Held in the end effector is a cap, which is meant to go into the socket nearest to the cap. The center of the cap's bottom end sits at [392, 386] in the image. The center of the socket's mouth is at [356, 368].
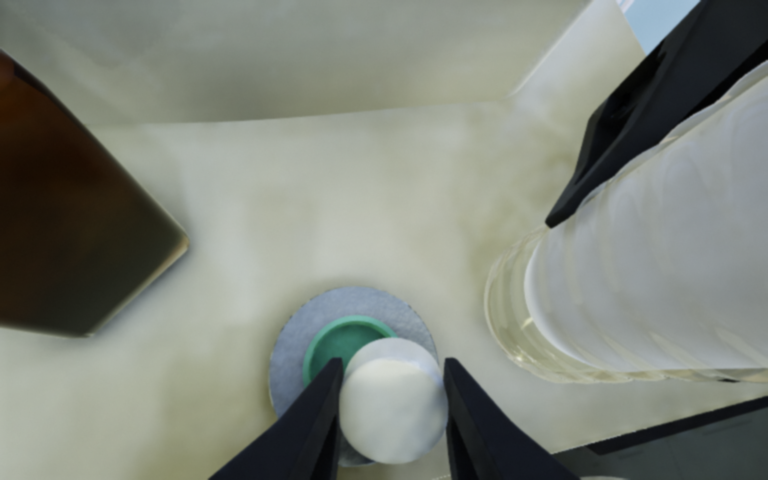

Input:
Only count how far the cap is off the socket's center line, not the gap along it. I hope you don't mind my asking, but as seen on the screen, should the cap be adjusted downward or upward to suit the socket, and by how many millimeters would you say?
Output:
Upward, 5.5 mm
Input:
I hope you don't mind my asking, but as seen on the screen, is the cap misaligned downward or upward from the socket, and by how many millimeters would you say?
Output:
Downward, 5.5 mm
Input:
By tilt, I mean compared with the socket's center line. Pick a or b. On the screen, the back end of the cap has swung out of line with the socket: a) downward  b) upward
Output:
a
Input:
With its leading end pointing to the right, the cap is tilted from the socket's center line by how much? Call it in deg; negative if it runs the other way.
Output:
8.9
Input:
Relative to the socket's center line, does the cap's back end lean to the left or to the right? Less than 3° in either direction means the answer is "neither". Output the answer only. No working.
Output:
left
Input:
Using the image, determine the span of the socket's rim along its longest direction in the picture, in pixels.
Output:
100
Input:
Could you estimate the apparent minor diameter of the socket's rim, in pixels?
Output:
94
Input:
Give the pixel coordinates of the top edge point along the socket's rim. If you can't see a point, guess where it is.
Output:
[357, 320]
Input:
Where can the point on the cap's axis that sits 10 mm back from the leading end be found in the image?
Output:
[392, 403]
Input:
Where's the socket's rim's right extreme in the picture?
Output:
[403, 368]
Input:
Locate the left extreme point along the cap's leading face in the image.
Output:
[343, 382]
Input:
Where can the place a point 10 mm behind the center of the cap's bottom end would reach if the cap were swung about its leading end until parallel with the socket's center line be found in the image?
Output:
[398, 386]
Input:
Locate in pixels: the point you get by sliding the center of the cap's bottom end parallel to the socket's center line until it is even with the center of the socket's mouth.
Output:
[385, 385]
